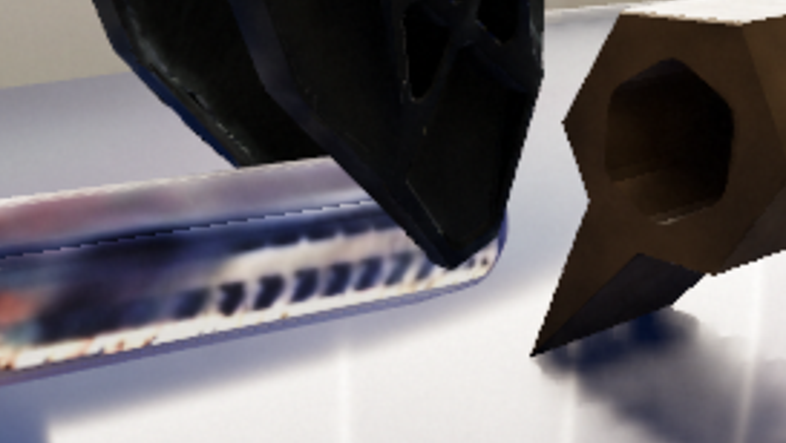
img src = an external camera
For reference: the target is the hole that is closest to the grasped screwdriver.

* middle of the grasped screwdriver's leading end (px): (476, 215)
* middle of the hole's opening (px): (664, 143)
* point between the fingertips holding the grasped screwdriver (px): (397, 239)
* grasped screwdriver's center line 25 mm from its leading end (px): (296, 245)
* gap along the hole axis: 33.7 mm
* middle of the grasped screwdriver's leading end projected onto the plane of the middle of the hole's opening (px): (666, 163)
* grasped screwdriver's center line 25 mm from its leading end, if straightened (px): (298, 263)
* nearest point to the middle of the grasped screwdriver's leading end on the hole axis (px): (473, 192)
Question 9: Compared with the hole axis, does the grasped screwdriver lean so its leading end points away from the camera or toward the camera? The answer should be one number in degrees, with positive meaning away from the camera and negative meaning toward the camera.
1
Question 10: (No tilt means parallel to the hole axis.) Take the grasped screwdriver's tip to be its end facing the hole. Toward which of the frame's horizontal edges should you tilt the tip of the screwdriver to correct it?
Toward the top edge
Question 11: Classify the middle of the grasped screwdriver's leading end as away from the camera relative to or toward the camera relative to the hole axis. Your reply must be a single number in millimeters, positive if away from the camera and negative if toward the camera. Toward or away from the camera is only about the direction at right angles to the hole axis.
0.5
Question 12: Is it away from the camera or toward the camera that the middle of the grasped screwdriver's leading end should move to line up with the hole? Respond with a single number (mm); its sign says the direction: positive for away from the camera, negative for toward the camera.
-0.5
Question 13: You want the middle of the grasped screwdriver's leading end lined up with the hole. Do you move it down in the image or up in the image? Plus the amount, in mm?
2.6 mm up
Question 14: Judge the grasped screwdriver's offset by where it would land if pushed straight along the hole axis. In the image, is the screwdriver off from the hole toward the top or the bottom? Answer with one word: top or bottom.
bottom
